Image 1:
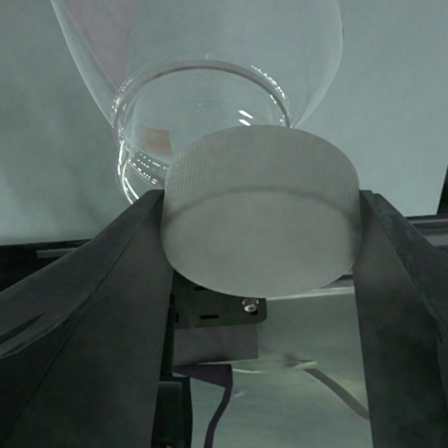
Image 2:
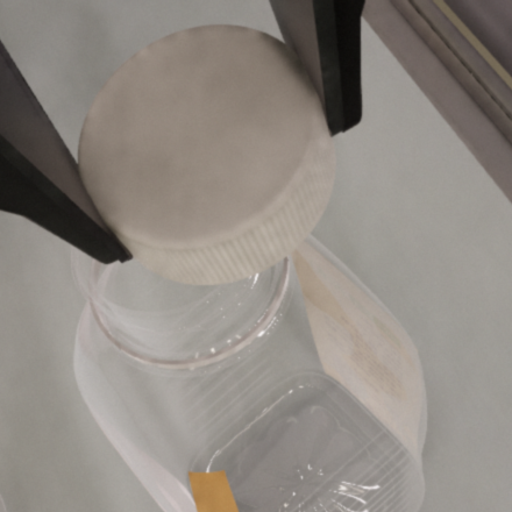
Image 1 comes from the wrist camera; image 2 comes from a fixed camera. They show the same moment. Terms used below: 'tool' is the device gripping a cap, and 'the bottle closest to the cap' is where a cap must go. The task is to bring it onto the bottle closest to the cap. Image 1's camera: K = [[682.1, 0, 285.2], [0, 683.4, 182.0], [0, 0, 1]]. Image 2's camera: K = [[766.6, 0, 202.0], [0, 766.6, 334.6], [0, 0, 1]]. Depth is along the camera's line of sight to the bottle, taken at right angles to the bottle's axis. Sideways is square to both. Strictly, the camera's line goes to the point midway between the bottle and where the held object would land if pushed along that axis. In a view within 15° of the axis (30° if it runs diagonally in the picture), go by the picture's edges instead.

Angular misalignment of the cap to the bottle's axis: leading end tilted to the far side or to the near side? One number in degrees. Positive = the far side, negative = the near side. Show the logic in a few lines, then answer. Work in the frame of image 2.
If it were straight, the cap would be seen about 38° from end-on
It's seen about 34° from end-on
Its rear end leans 38 - 34 = 4° to the near side, so its leading end points to the far side
Answer: +4

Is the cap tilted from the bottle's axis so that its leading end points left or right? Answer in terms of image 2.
Right

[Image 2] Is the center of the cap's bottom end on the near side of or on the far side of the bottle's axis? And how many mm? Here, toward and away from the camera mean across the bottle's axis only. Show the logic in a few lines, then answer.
Image 2: leading end at x=218, y=176, bottle at x=163, y=229
Image 1: leading end at x=262, y=190, bottle at x=203, y=182
Let g be the gap along the axis, d the offset away from image 2's camera, and s the offset to the right in image 2
s ≈ 13.3 mm
In image 2 it looks 3.6 mm out along the axis: 0.59 g + 0.8 d - 0.06 s = 3.6
In image 1 it looks 1.6 mm out along the axis: 0.73 g - 0.68 d - 0.04 s = 1.6
Solving: g = 4.8 mm, d = 2.0 mm
Answer: 2.0 mm to the far side
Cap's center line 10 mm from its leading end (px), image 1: x=261, y=227
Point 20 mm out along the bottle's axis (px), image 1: x=203, y=253
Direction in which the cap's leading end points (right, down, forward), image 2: [0.29, 0.30, 0.91]
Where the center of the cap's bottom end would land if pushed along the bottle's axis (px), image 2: x=223, y=191
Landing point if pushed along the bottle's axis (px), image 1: x=261, y=174

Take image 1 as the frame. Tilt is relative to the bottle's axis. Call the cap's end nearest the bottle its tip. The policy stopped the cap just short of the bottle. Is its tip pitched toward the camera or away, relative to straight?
Its tip is pitched toward the camera.

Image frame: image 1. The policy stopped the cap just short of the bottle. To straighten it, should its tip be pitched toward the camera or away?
Its tip should be pitched away from the camera.
